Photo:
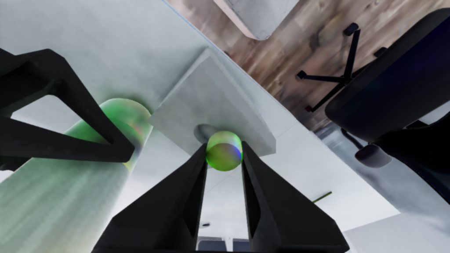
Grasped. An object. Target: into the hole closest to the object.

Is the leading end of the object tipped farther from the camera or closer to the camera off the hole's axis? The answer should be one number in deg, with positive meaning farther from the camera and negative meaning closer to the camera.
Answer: 23.2
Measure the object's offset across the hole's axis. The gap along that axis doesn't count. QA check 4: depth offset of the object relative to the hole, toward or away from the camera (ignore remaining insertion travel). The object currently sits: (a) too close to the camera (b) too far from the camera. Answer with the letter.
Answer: a
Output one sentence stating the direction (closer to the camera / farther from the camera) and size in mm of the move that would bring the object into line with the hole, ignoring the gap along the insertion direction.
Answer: Move it 8.6 mm farther from the camera.
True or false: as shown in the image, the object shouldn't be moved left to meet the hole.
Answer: False
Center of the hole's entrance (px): (209, 136)
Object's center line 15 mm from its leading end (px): (224, 156)
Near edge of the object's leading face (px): (230, 131)
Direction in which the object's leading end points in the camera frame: [0.02, -0.40, 0.91]
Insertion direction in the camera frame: [0.28, -0.66, 0.70]
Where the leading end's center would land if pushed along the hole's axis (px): (227, 138)
